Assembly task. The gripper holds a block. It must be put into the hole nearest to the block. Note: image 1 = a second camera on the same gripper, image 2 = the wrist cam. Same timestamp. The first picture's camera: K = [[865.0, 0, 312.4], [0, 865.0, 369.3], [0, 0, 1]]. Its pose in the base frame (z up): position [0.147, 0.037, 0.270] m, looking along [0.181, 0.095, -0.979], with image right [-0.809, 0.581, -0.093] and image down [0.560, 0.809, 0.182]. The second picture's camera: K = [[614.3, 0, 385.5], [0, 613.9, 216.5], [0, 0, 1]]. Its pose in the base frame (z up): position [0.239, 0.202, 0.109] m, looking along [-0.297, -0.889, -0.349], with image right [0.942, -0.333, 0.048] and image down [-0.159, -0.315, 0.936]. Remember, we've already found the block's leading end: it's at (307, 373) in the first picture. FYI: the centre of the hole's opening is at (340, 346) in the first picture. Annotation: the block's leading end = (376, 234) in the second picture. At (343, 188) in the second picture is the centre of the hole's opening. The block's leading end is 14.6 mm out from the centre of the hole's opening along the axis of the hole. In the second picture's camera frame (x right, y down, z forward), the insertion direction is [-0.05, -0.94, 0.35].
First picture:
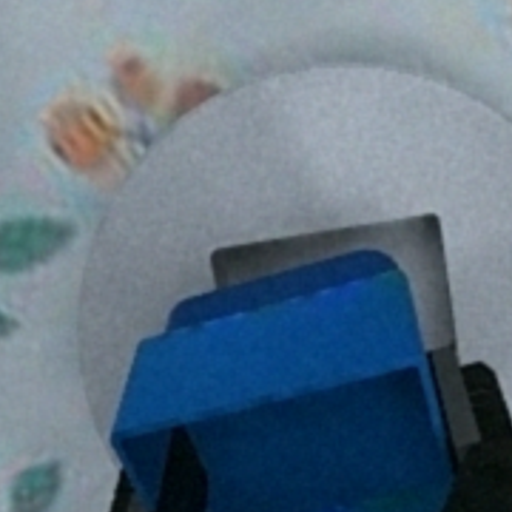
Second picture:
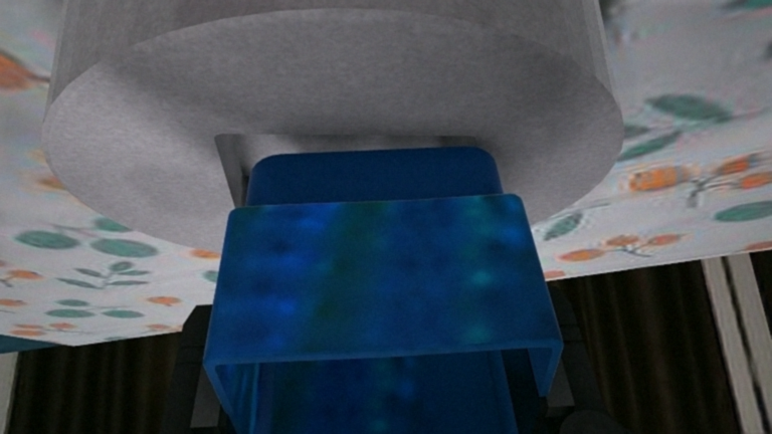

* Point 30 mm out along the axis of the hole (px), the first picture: (332, 366)
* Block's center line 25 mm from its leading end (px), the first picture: (309, 432)
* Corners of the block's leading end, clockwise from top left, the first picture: (156, 306), (392, 239), (445, 434), (237, 485)
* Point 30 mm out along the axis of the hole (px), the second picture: (346, 295)
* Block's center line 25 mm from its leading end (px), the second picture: (380, 314)
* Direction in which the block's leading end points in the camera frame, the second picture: [-0.05, -0.73, 0.68]
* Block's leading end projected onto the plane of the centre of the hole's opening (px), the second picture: (373, 183)
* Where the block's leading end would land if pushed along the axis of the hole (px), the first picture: (313, 363)
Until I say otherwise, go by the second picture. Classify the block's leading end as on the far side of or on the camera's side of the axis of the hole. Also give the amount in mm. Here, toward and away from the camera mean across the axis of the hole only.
2.8 mm to the camera's side
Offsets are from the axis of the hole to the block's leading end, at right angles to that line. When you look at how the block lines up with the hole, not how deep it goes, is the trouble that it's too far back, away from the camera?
No
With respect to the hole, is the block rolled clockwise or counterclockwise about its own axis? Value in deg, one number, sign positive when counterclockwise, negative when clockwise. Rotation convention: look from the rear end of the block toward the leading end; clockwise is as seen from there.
6
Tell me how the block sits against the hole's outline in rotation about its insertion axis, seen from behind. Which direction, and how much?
Counterclockwise, 6 degrees
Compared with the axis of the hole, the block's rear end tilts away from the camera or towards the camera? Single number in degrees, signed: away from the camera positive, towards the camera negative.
-23
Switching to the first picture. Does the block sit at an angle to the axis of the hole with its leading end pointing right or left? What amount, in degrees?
6° left
